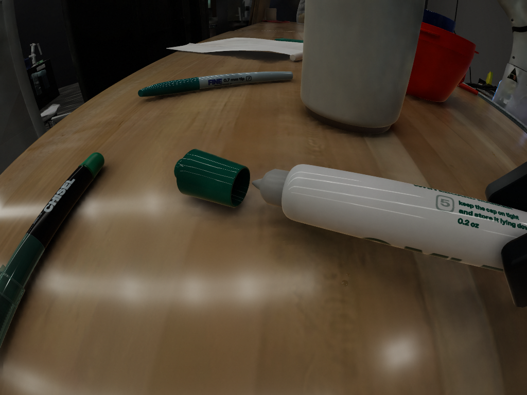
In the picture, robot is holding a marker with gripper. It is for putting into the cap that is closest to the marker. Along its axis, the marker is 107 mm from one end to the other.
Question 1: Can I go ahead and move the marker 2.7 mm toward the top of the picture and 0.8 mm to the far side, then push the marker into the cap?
Not yet. That move goes the wrong way. Swing the marker's tail end 4° toward the bottom of the picture and 12° to the far side, pivoting on its leading end. Move the marker 2.7 mm toward the bottom of the picture and 0.8 mm to the far side. Then guide it straight in.
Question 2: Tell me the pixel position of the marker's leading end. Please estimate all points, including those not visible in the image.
[252, 182]
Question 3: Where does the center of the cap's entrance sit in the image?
[240, 187]
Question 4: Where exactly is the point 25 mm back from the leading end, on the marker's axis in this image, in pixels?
[323, 197]
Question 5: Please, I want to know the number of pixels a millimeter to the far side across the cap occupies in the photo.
1.1
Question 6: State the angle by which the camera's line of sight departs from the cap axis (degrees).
67°
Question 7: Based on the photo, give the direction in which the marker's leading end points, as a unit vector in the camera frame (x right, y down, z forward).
[-0.85, -0.20, 0.49]
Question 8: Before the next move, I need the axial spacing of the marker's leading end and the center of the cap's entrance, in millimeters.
4.1 mm
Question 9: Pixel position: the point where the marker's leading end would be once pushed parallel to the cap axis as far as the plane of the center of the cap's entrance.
[242, 179]
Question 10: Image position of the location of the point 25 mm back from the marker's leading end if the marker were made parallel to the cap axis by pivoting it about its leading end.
[324, 204]
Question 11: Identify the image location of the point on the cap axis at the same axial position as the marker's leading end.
[251, 190]
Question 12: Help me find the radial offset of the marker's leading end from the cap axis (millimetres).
2.8 mm
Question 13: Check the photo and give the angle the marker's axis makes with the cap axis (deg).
13°
